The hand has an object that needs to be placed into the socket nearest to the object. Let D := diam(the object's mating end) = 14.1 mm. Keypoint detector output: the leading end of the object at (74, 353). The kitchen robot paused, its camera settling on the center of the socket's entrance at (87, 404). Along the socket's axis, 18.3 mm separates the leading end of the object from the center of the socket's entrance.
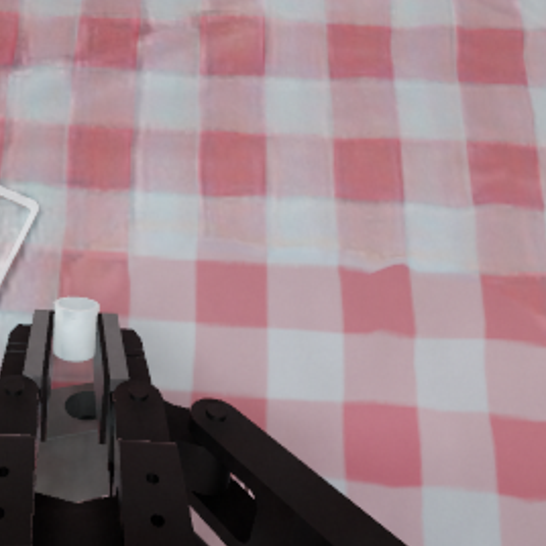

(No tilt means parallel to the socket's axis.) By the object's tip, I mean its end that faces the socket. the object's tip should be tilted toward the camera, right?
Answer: no

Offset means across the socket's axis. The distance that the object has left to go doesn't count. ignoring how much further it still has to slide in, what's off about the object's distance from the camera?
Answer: it's too far

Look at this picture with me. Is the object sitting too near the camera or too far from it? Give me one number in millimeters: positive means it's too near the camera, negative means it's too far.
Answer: -2.8 mm

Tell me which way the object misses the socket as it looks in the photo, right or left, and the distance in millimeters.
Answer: Left, 3.6 millimeters
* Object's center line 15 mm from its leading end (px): (76, 310)
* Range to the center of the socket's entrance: 18.4 cm
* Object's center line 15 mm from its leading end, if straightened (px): (72, 313)
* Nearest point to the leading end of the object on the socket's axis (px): (85, 357)
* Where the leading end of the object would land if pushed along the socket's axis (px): (76, 400)
